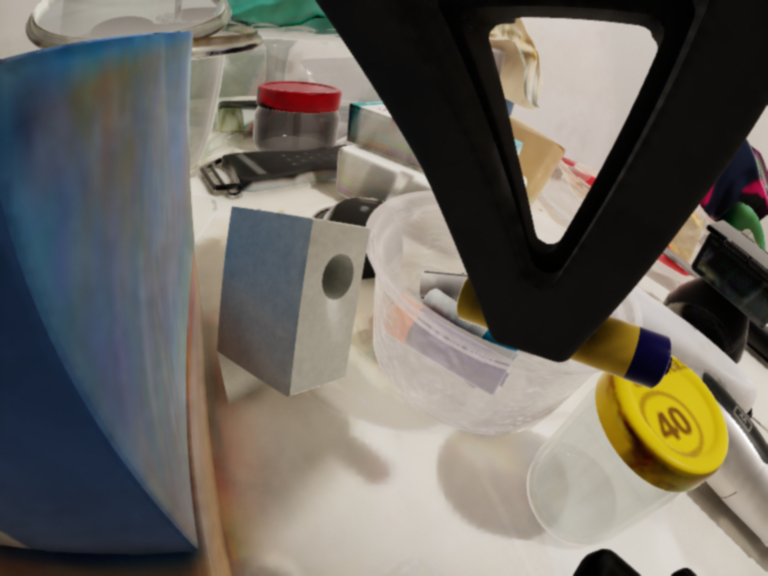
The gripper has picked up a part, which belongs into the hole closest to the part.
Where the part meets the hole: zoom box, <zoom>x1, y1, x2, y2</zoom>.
<zoom>250, 0, 680, 430</zoom>
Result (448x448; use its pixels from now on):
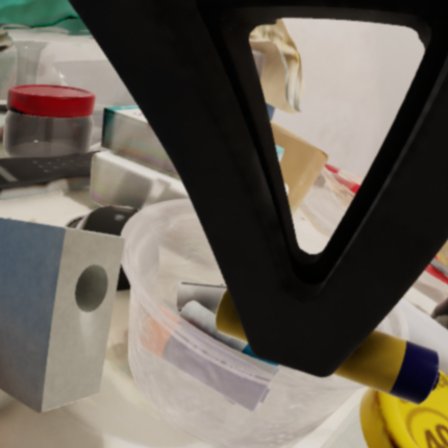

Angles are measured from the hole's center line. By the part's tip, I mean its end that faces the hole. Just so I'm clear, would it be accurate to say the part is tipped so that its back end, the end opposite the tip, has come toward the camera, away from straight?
No

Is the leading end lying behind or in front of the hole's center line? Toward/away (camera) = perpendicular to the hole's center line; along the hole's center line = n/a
Behind

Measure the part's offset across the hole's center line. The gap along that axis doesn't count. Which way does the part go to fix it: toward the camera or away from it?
Toward the camera, 5 mm.

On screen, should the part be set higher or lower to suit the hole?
lower

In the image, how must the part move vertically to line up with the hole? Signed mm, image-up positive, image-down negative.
-3 mm

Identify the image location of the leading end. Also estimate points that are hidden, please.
[224, 307]

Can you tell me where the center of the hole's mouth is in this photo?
[92, 288]

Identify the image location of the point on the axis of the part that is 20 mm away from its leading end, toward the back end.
[324, 341]

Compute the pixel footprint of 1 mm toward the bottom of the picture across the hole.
4.6

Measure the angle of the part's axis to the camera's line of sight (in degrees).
72.3

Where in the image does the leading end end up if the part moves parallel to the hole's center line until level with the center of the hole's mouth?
[109, 277]

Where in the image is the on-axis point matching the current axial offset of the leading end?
[210, 322]
